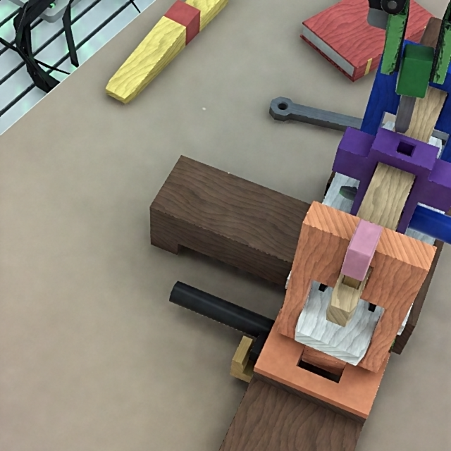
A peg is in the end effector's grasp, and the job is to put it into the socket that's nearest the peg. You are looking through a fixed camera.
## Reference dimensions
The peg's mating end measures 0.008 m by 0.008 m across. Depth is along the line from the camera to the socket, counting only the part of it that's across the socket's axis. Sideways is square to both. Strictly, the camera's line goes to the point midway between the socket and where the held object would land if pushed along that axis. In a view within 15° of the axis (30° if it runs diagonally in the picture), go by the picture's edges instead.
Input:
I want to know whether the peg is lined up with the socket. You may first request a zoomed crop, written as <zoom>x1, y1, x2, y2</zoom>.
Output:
<zoom>340, 90, 440, 190</zoom>
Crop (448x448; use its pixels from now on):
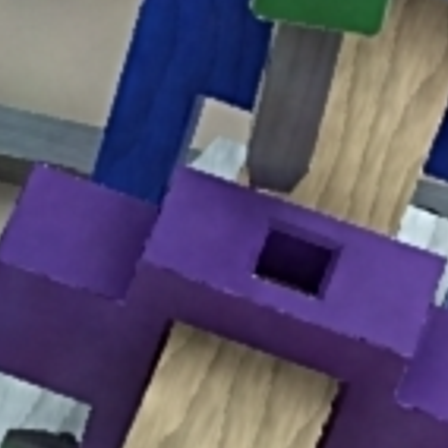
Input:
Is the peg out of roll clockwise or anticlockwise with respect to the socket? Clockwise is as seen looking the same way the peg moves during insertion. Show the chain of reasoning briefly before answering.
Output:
Across its lower end, its midline runs from [248, 176] to [294, 184]
Matched to the socket, that would run from [248, 174] to [293, 187]
So it's rolled about 11° anticlockwise
So: Anticlockwise
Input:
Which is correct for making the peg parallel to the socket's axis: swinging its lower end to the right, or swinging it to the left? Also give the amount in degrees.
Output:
Left, 5 deg
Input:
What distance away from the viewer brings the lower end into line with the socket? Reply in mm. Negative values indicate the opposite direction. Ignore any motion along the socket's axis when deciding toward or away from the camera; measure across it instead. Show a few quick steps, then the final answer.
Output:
Lower end at [271, 180], socket at [294, 257]
Gap along the axis ≈ 3.6 mm
Pushed straight in, it lands at [264, 199]
Its miss has a component of 46.7 px away from the viewer
Scale that way ≈ 5.86 px/mm
Offset = 46.7 / 5.86 = 8.0 mm
So: -8.0
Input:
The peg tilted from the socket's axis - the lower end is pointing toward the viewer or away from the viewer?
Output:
Toward
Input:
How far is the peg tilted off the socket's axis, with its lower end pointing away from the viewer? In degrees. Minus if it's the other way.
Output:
-11
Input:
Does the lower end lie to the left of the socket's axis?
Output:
Yes
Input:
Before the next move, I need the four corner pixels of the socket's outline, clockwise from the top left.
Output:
[269, 219], [339, 244], [319, 296], [248, 271]
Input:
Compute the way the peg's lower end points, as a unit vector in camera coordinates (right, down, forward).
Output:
[-0.05, 0.72, 0.69]
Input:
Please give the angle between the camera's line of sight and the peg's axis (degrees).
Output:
54 deg
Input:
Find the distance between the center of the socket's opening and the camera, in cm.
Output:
48.6 cm
